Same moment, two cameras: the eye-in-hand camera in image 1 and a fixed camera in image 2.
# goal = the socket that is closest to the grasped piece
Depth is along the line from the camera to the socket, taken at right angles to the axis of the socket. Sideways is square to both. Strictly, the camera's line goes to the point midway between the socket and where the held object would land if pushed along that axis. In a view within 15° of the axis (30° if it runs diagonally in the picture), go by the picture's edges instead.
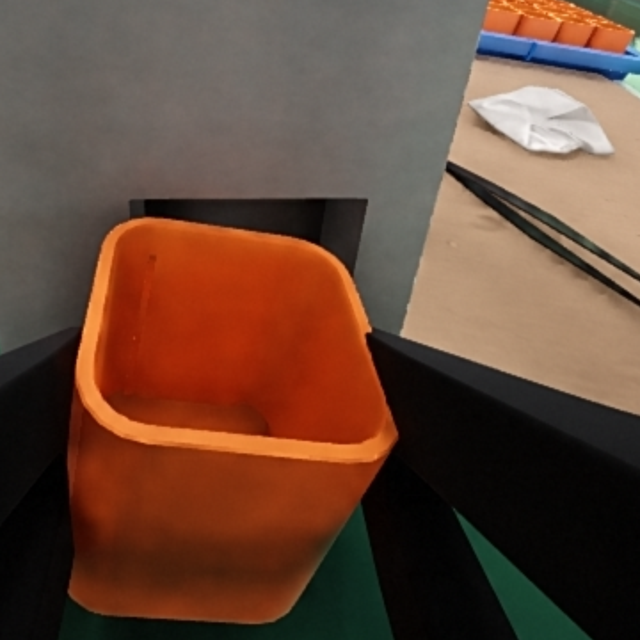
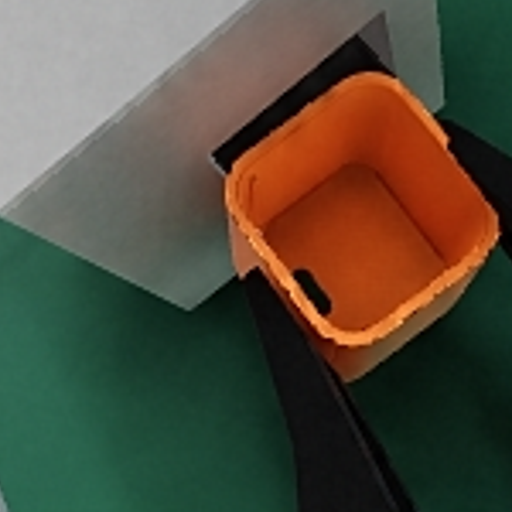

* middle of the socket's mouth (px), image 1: (243, 297)
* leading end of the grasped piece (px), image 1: (202, 318)
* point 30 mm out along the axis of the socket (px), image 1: (267, 498)
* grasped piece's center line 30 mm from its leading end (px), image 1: (210, 531)
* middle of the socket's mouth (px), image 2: (311, 116)
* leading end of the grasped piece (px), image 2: (291, 156)
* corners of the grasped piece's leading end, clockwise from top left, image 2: (219, 167), (361, 62), (349, 147), (229, 237)
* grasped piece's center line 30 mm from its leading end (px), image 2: (411, 312)
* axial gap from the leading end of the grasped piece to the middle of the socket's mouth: 2.3 mm
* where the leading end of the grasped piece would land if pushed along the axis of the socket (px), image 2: (282, 145)
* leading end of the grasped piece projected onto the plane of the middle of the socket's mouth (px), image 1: (202, 307)
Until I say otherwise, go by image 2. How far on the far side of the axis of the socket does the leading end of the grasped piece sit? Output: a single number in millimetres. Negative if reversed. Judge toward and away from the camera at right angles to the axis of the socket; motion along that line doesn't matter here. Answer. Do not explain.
1.6
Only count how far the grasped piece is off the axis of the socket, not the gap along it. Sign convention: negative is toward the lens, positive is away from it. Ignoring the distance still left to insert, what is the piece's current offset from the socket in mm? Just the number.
1.6
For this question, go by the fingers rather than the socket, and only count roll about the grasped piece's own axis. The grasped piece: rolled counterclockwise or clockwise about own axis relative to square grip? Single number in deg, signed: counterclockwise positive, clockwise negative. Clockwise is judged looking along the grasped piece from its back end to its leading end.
-11
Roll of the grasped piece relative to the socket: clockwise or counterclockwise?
clockwise
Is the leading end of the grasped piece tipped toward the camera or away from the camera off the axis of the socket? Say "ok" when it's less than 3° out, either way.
ok
